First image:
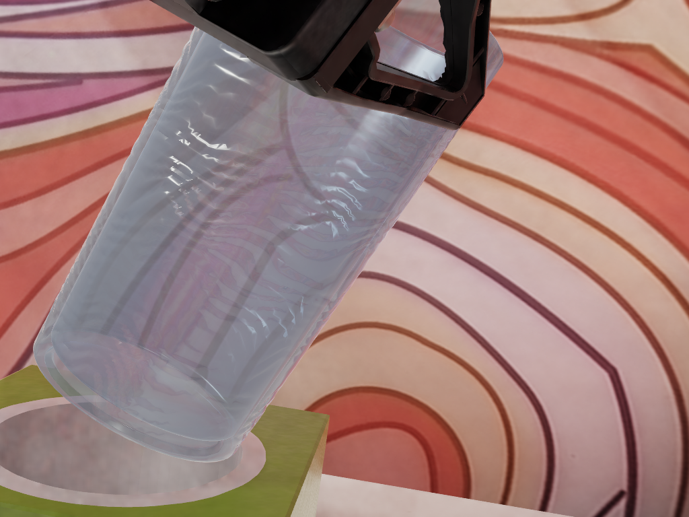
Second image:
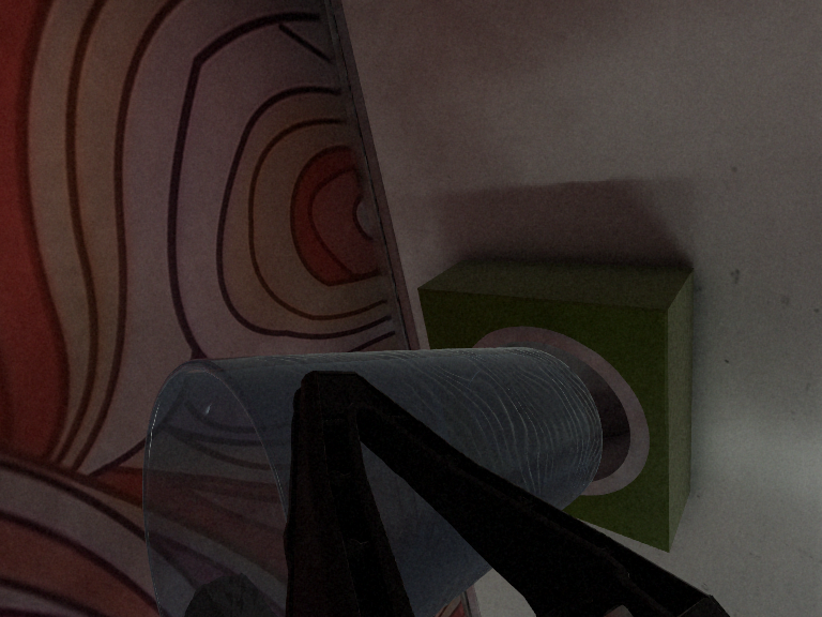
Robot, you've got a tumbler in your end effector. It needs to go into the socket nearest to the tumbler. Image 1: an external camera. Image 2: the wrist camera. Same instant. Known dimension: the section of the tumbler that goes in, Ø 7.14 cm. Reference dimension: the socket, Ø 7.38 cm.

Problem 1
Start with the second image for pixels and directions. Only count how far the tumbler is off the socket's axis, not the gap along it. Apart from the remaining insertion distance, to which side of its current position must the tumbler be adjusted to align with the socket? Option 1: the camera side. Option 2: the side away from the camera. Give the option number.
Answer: 2
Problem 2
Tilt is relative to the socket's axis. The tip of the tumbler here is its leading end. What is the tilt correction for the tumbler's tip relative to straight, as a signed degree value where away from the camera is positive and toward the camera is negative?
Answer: -17°
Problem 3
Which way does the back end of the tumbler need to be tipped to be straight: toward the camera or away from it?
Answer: The back end needs to be tipped away from the camera.
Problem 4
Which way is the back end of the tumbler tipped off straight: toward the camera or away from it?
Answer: The back end is tipped toward the camera.
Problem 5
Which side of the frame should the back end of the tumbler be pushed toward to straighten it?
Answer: Right
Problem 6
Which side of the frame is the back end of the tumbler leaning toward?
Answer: Left
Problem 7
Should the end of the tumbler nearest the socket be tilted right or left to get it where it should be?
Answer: left
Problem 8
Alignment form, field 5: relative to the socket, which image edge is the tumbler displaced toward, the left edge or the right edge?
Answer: Left edge
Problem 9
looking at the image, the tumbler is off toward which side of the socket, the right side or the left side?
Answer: the left side
